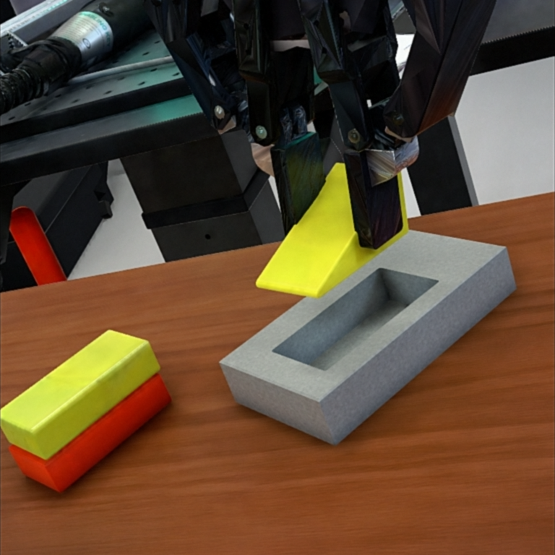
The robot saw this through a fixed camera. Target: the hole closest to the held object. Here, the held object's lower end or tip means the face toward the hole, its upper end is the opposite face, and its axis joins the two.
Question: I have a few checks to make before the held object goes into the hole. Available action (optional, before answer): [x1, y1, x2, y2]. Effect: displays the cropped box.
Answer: [140, 150, 480, 490]
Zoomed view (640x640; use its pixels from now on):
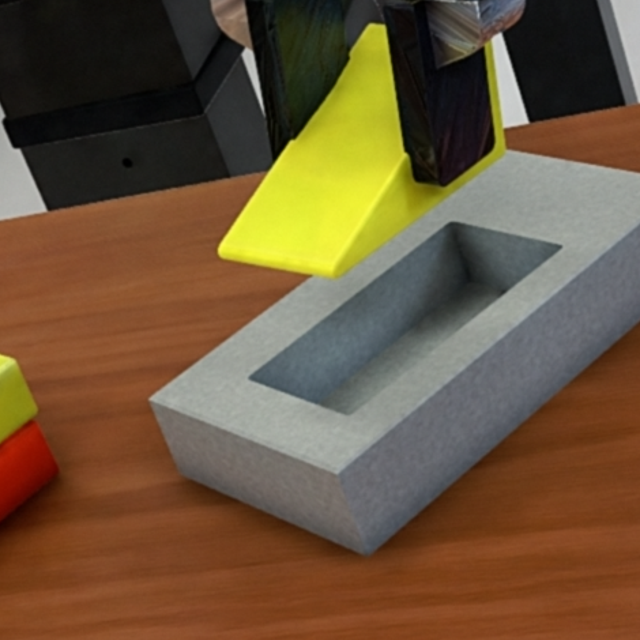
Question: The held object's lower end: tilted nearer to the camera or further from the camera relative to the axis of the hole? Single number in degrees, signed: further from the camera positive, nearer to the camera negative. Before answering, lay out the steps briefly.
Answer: Lower end at (367, 206)
20 mm back along its center line: (351, 113)
If it were straight, that would be at (337, 118)
The difference has a component of 1.5 px further from the camera
At about 2.06 px/mm, that's 1.5 / 2.06 = 0.7 mm
Its upper end leans asin(0.7 / 20) = 2° that way, so its lower end points nearer to the camera
Final answer: -2
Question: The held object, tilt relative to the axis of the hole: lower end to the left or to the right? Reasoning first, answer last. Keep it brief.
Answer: Lower end at (367, 206)
20 mm back along its center line: (351, 113)
If it were straight, that would be at (337, 118)
The difference has a component of 14.9 px to the right
At about 5.18 px/mm, that's 14.9 / 5.18 = 2.9 mm
Its upper end leans asin(2.9 / 20) = 8° that way, so its lower end points to the left
Final answer: left
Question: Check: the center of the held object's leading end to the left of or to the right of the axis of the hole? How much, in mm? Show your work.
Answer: Lower end at (367, 206), hole at (405, 312)
Gap along the axis ≈ 25.6 mm
Pushed straight in, it lands at (403, 312)
Its miss has a component of 2.8 px to the left
Scale that way ≈ 4.91 px/mm
Offset = 2.8 / 4.91 = 0.6 mm
Final answer: left, 0.6 mm
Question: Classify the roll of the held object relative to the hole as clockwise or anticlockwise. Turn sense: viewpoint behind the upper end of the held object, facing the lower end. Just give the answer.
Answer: anticlockwise
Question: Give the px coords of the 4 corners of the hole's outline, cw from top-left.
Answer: (244, 378), (451, 220), (564, 245), (352, 417)
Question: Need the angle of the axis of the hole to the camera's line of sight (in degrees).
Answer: 60°
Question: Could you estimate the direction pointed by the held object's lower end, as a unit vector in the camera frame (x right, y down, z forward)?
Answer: [0.18, 0.89, 0.41]
